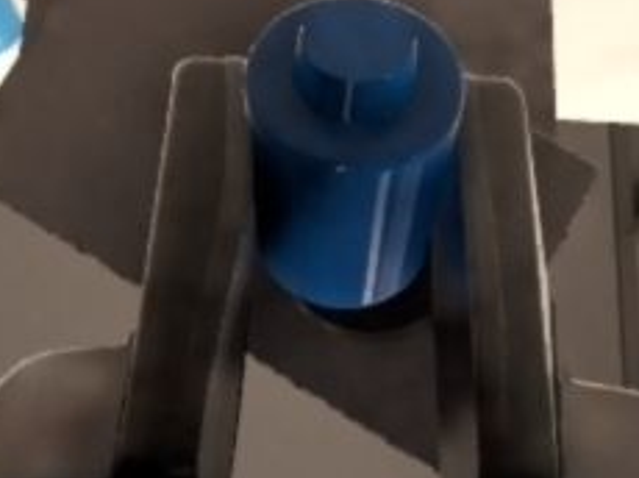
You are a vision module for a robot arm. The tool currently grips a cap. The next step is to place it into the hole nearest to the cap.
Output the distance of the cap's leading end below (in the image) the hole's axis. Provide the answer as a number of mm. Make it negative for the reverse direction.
0.6

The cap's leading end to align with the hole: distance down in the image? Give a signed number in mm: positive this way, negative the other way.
-0.6

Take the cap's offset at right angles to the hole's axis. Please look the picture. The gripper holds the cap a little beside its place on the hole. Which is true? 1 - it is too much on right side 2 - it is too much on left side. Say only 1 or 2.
2

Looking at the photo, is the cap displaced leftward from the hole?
Yes

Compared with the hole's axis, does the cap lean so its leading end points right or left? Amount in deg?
Left, 1°

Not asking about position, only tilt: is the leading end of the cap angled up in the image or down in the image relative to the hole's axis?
Down

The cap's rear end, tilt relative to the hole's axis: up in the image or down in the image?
Up
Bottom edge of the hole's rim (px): [378, 343]
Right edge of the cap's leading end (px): [427, 234]
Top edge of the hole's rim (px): [377, 117]
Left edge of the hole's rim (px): [268, 228]
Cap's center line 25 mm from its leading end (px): [355, 65]
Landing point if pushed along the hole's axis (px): [339, 233]
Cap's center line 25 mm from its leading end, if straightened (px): [349, 232]
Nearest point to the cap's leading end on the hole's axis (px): [385, 227]
